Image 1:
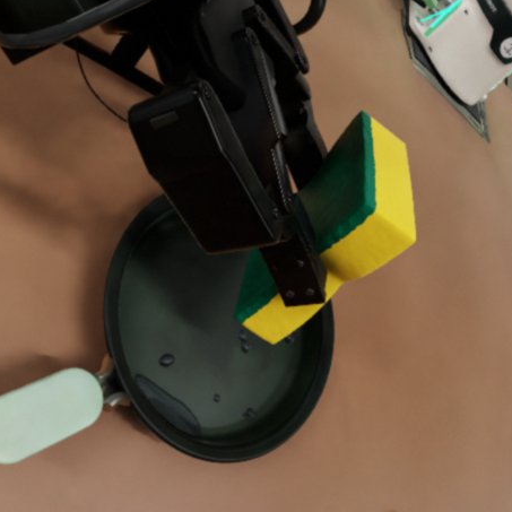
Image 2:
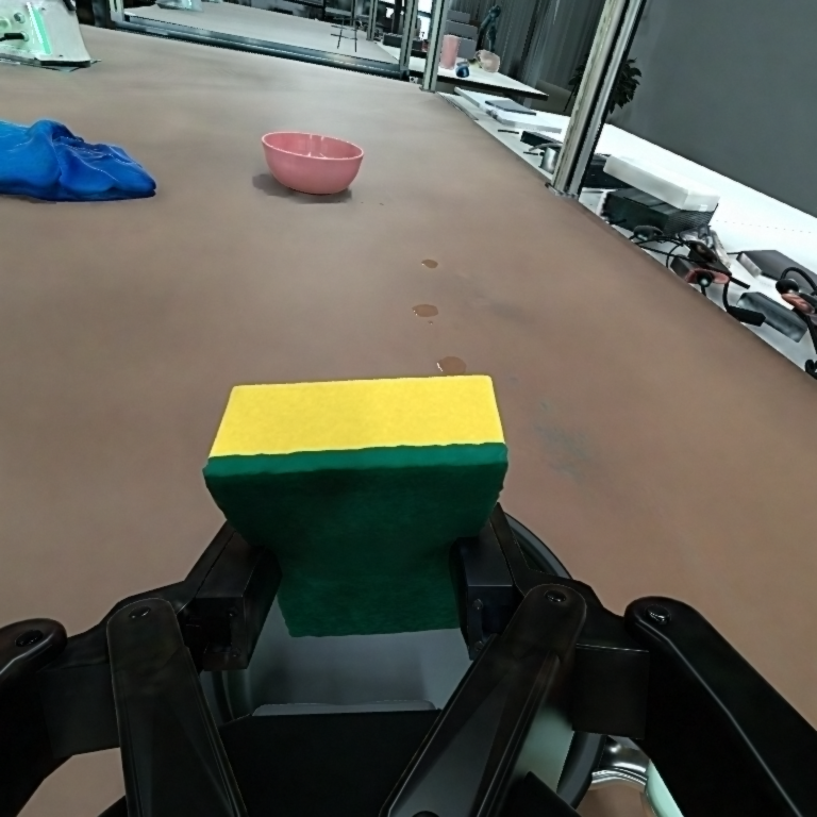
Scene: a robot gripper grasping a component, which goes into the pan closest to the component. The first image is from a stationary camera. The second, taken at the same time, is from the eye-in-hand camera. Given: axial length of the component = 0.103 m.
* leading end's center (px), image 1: (265,279)
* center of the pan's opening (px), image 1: (238,317)
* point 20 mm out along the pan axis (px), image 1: (259,310)
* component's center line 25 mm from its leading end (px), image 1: (291,256)
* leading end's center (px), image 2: (372,598)
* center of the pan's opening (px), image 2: (412,619)
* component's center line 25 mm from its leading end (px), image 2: (367,567)
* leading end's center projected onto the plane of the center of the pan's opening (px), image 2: (366,624)
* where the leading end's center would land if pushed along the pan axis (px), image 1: (245,287)

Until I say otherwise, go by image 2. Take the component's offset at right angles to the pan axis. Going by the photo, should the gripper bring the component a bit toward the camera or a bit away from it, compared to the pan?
A bit away from the camera, 8.1 mm.

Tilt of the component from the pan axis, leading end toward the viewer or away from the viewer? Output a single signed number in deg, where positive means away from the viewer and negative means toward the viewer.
12

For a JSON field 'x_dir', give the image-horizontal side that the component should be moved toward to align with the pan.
right

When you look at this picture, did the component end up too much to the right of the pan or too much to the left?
left

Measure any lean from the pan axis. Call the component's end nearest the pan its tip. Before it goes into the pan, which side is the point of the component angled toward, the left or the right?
It's angled toward the right.

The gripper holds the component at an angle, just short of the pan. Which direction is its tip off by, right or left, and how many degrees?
Right, 8 degrees
